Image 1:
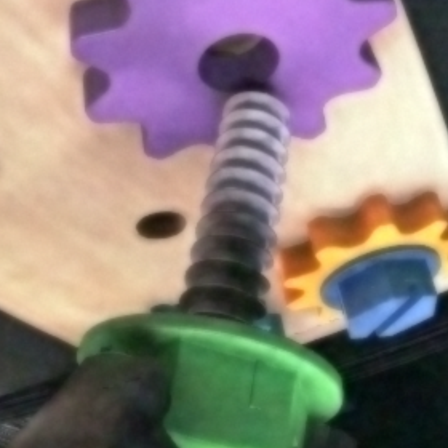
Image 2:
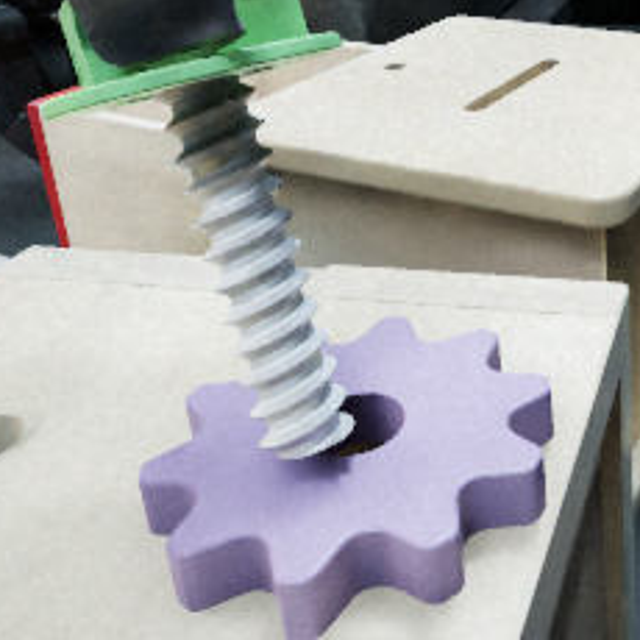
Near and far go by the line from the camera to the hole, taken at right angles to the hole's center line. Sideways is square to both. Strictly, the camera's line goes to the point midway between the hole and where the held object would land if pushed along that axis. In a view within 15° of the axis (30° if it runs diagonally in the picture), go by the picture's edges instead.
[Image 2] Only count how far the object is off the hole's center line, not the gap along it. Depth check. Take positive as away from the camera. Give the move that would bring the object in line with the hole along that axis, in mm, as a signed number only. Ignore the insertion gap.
+6.5
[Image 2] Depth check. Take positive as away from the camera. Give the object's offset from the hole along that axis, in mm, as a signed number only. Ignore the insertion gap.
-6.5
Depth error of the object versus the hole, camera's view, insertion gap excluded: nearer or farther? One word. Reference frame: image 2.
nearer
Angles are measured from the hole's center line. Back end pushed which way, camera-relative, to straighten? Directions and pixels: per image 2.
Toward the camera.
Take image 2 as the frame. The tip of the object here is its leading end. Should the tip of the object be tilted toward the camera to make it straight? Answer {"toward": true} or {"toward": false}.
{"toward": false}
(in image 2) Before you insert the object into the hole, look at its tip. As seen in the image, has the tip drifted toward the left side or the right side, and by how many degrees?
The right side, 7 degrees
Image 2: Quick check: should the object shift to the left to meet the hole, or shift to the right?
It should shift to the right.
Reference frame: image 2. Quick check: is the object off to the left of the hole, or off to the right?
It's off to the left.
